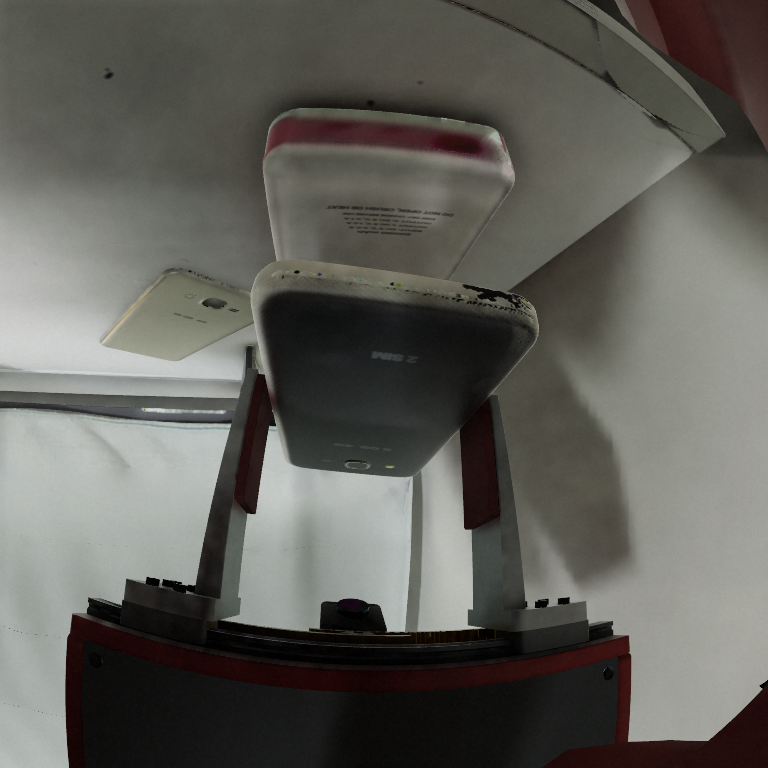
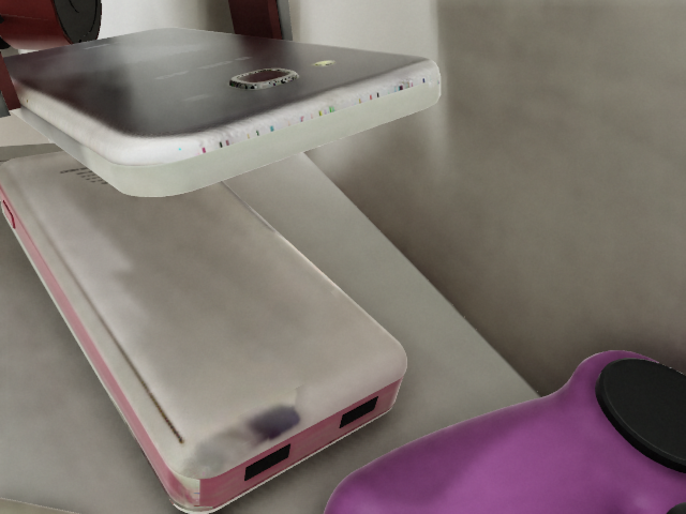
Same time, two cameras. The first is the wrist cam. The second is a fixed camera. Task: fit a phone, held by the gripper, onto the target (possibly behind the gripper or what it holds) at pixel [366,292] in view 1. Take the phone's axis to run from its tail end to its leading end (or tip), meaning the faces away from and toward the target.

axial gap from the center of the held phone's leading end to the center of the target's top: 48.7 mm

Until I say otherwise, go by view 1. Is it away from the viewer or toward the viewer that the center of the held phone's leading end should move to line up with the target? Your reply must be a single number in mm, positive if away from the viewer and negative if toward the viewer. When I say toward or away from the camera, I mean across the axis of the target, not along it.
3.2
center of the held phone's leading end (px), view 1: (368, 404)
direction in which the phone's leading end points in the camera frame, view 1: [0.04, -0.88, 0.48]

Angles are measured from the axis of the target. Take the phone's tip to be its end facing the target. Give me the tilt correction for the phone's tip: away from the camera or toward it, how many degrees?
Toward the camera, 15.4°

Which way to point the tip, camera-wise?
Toward the camera.
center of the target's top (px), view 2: (179, 242)
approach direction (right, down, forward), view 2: [-0.17, 0.79, 0.58]
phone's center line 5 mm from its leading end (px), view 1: (367, 416)
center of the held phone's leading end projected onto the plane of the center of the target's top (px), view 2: (170, 238)

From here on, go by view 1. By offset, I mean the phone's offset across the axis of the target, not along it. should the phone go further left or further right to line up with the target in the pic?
further right

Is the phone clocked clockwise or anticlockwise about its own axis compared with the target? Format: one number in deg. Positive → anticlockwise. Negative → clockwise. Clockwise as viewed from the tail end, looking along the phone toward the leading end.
-0.3
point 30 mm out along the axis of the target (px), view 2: (179, 158)
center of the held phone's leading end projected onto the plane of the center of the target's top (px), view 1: (363, 289)
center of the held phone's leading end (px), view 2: (168, 93)
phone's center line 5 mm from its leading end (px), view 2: (163, 74)

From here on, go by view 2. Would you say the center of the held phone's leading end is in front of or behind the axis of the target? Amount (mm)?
2.1 mm behind
